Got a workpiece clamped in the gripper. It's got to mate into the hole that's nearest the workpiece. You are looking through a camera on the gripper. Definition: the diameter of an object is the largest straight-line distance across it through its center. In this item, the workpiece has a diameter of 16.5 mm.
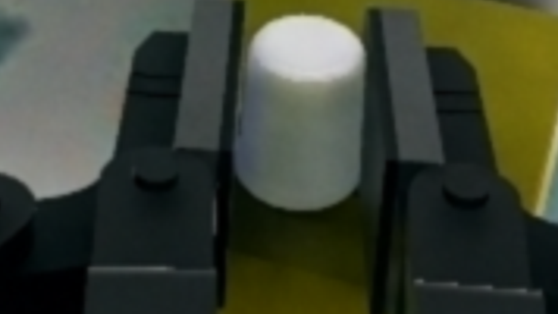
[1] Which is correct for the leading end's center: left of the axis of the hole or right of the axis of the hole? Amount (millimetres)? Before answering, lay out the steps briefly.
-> Leading end at [298, 166], hole at [314, 166]
Gap along the axis ≈ 3.1 mm
Pushed straight in, it lands at [296, 184]
Its miss has a component of 16.1 px left
Scale that way ≈ 7.54 px/mm
Offset = 16.1 / 7.54 = 2.1 mm
So: left, 2.1 mm
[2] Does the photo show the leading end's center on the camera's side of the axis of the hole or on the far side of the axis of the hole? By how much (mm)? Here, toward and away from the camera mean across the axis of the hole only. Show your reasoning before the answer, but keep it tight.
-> Leading end at [298, 166], hole at [314, 166]
Gap along the axis ≈ 3.1 mm
Pushed straight in, it lands at [296, 184]
Its miss has a component of 20.1 px towards the camera
Scale that way ≈ 5.02 px/mm
Offset = 20.1 / 5.02 = 4.0 mm
So: camera's side, 4.0 mm
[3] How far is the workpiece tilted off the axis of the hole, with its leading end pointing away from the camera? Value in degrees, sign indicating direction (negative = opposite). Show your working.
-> If it were straight, the workpiece would be seen about 50° from end-on
It's seen about 48° from end-on
Its rear end leans 50 - 48 = 2° towards the camera, so its leading end points away from the camera
So: 2
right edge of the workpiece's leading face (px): [361, 172]
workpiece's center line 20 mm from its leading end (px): [307, 44]
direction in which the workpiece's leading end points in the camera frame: [-0.05, 0.87, 0.50]
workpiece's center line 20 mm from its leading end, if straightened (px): [310, 41]
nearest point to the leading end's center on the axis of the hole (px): [316, 148]
